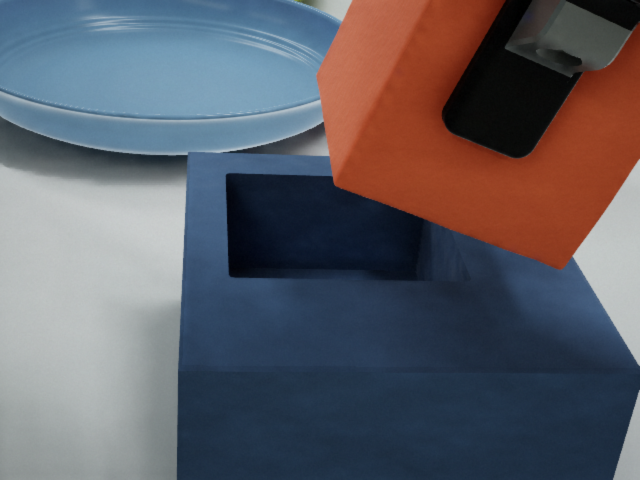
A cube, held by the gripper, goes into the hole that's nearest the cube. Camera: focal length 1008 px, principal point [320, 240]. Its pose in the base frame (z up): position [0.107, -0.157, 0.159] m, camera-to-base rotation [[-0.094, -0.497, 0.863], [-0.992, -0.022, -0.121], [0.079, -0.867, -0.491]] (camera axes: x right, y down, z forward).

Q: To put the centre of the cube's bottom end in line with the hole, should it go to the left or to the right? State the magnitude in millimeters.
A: Left, 23 mm
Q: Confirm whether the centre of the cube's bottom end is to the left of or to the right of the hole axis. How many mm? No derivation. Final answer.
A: Right, 23 mm
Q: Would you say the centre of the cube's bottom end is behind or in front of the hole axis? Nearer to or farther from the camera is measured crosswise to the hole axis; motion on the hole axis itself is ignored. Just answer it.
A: In front
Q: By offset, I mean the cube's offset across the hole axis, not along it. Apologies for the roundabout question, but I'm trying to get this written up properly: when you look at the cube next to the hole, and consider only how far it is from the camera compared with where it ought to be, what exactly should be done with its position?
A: Move it farther from the camera
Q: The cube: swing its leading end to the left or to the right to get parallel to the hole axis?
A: Right
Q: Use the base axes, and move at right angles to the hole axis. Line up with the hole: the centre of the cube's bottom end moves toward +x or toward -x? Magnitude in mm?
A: +x, 19 mm
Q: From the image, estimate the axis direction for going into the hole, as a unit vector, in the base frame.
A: [0.00, 0.00, -1.00]
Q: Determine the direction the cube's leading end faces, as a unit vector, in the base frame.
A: [0.06, 0.35, -0.93]
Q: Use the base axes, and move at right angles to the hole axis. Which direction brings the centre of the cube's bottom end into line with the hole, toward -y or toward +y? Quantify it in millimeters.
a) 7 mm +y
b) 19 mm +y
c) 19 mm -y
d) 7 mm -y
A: b
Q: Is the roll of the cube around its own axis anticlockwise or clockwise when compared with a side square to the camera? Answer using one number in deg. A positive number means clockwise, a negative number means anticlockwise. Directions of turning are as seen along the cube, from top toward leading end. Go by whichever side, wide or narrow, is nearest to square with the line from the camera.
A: -23.2
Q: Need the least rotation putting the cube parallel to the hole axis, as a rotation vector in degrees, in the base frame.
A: [-21, 4, 0]
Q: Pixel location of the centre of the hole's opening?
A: [339, 223]
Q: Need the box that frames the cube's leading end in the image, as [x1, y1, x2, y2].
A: [314, 76, 563, 274]
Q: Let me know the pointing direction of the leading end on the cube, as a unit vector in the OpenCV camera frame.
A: [-0.43, 0.77, 0.47]
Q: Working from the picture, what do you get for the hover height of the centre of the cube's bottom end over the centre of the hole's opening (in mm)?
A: 27 mm
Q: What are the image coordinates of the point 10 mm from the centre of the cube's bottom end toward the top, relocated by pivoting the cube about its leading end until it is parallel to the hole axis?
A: [436, 133]
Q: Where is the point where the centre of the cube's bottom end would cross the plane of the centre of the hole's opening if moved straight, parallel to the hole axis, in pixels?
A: [417, 258]
